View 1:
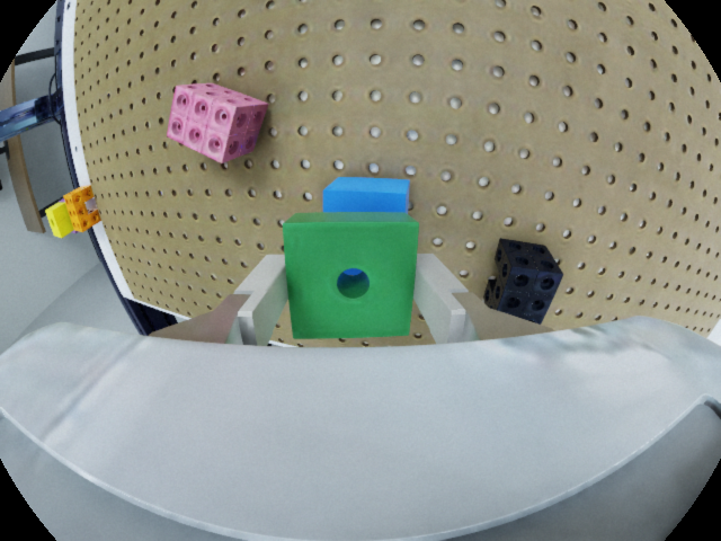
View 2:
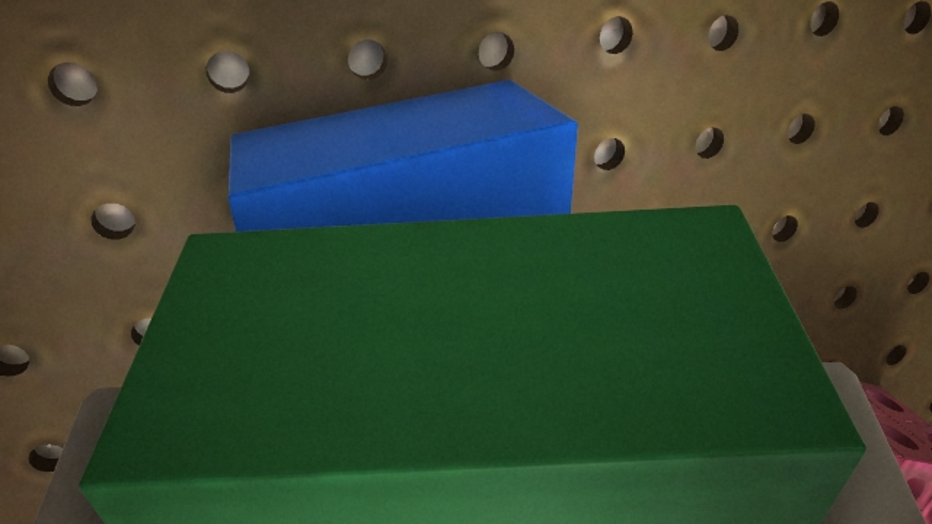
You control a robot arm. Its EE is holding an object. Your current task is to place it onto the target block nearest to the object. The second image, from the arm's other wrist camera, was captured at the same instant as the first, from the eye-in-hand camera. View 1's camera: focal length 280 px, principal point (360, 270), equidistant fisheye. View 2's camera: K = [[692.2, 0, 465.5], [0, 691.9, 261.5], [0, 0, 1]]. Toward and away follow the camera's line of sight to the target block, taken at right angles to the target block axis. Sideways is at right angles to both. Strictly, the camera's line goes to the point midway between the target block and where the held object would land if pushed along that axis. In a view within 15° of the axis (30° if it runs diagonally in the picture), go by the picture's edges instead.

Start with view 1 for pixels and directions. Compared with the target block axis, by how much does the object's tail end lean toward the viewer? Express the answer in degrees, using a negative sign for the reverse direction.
19
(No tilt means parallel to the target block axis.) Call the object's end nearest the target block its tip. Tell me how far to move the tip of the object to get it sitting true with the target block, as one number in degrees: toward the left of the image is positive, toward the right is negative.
-8°
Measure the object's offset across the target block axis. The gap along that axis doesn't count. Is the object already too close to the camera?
No
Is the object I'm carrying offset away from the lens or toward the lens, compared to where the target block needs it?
It's offset away from the lens.
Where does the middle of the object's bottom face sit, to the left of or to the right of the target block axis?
right
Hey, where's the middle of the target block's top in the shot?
(360, 237)
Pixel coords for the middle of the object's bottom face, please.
(350, 264)
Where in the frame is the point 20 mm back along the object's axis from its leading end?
(350, 277)
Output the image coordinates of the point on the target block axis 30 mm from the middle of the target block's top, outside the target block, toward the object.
(348, 261)
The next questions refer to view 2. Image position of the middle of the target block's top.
(427, 322)
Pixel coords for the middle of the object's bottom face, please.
(467, 387)
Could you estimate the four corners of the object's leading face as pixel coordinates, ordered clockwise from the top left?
(179, 225), (740, 203), (656, 494), (289, 507)
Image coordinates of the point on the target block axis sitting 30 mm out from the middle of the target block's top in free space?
(478, 434)
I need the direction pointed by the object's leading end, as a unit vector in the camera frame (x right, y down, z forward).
[-0.02, -0.66, 0.75]
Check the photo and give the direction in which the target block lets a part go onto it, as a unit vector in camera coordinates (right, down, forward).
[-0.28, -0.44, 0.86]
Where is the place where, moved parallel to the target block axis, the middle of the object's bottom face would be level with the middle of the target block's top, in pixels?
(425, 298)
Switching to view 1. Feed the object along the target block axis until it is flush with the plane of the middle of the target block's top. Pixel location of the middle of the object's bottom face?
(360, 243)
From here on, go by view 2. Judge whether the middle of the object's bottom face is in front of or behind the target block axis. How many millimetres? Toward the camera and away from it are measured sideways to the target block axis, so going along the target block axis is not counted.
4 mm in front
